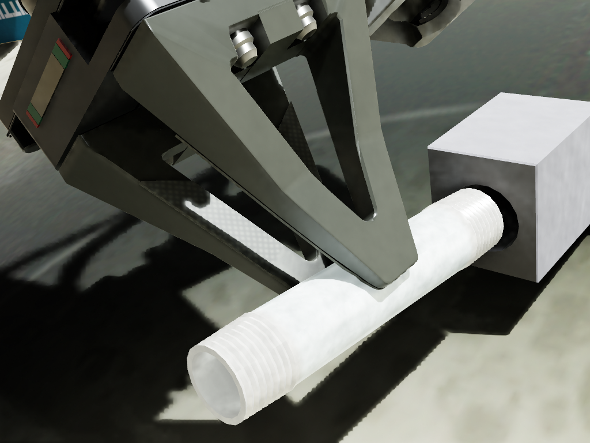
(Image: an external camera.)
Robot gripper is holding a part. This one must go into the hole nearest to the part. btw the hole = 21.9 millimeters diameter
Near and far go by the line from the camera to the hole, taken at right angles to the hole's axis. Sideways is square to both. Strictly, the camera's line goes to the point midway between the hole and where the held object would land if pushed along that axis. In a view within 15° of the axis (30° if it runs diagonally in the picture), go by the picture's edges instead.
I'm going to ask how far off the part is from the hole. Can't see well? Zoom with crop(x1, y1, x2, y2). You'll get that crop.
crop(300, 160, 560, 420)
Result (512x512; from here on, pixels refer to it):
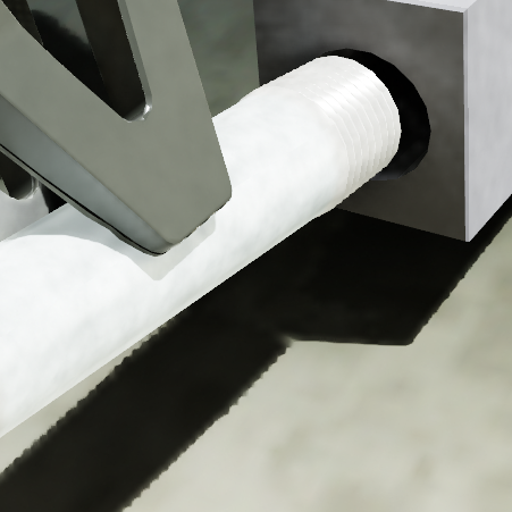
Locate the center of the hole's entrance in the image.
[361, 115]
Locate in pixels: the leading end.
[343, 116]
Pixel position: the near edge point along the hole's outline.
[406, 75]
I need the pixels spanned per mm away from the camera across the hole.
5.3
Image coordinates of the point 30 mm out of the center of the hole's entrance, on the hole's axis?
[255, 213]
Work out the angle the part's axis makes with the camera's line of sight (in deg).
40
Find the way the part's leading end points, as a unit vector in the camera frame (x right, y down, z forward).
[0.70, -0.36, 0.62]
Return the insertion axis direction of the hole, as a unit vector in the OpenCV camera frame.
[0.63, -0.45, 0.63]
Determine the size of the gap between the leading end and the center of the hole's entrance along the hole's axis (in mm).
2.8
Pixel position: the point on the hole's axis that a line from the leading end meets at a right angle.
[352, 124]
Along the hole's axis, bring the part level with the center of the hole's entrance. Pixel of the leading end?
[353, 108]
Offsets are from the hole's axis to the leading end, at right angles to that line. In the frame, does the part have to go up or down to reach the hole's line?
It has to go down in the frame.
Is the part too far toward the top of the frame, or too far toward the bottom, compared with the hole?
Too far toward the top
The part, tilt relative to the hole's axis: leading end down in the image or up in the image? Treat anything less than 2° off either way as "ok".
down
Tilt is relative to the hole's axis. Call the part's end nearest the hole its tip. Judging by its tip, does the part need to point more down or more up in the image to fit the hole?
up
